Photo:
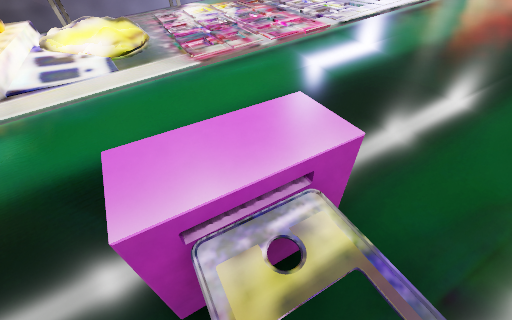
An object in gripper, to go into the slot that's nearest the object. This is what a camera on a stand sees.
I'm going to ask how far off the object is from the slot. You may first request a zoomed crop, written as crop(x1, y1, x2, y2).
crop(110, 30, 400, 320)
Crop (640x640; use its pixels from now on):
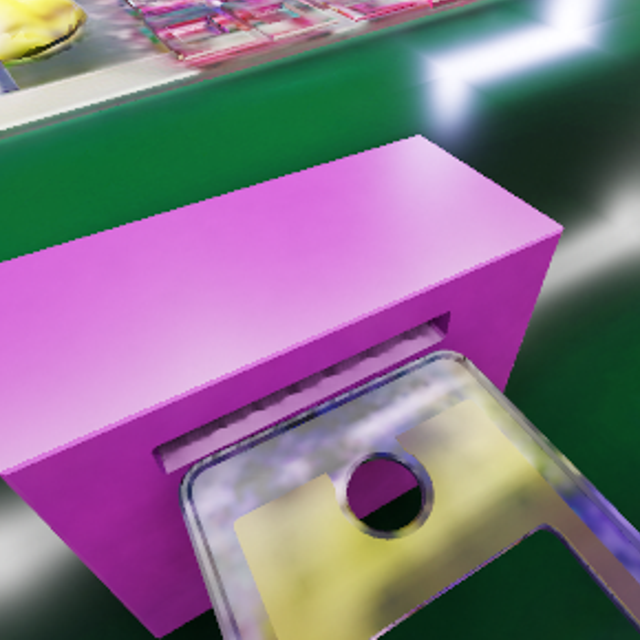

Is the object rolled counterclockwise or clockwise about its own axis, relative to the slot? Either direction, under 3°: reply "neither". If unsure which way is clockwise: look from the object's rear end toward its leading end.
neither

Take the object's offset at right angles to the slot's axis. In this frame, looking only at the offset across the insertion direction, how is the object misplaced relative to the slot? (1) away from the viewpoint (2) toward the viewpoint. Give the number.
1

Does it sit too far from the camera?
Yes.

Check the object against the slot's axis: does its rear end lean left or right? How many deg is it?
left, 1°

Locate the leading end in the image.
(326, 410)

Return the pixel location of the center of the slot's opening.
(318, 386)

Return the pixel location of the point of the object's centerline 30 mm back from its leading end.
(440, 586)

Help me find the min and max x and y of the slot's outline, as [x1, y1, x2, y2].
[149, 309, 451, 475]

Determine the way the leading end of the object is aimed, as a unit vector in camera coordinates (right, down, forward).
[-0.48, -0.58, 0.66]

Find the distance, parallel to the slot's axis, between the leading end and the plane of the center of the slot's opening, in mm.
2 mm

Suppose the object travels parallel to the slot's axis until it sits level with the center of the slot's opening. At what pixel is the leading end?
(321, 402)

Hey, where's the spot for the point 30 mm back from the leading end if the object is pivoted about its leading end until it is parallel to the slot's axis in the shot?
(442, 585)

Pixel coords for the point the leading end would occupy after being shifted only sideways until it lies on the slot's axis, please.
(324, 394)
